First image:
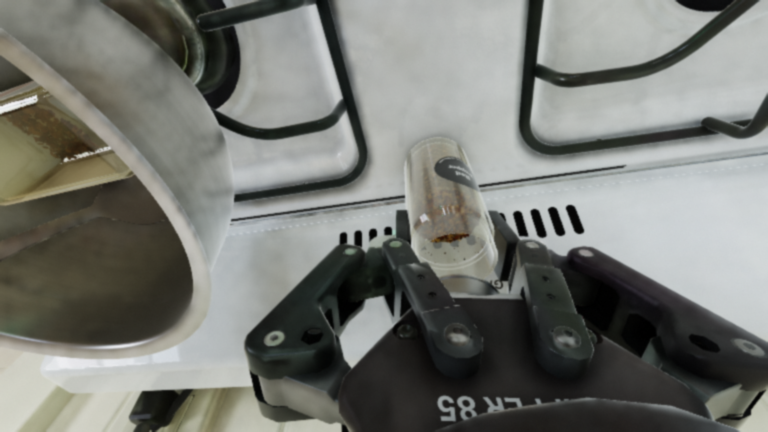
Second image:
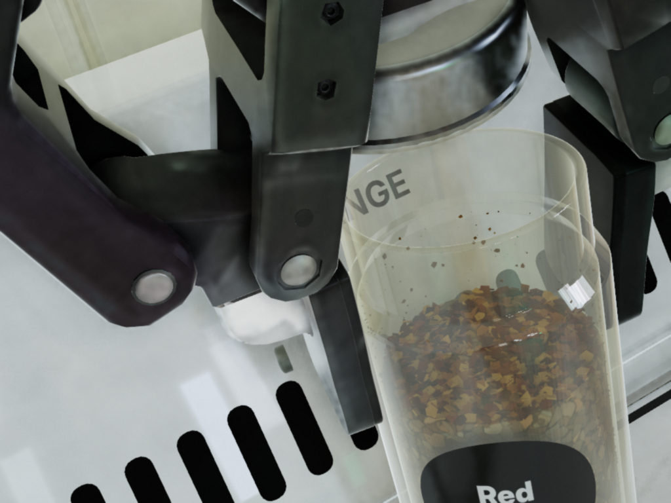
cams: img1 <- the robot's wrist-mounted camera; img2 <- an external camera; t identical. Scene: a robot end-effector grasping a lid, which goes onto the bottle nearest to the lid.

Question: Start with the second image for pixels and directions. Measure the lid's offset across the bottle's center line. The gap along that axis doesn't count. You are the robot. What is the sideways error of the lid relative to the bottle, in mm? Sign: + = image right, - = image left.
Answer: -6.7 mm

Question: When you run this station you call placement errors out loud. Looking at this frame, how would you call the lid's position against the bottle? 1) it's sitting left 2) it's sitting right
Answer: 1

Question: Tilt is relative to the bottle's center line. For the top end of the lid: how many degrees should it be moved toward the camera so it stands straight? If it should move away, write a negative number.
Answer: -14°

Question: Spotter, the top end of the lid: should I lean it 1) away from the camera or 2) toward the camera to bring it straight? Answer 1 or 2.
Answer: 1

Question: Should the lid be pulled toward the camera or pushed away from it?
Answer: pulled

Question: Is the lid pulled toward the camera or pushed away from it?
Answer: pushed

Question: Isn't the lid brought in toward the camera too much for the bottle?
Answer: No

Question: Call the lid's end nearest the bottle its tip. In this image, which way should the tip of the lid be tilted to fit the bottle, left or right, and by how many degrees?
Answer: Right, 4 degrees

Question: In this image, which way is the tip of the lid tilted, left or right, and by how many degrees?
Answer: Left, 4 degrees
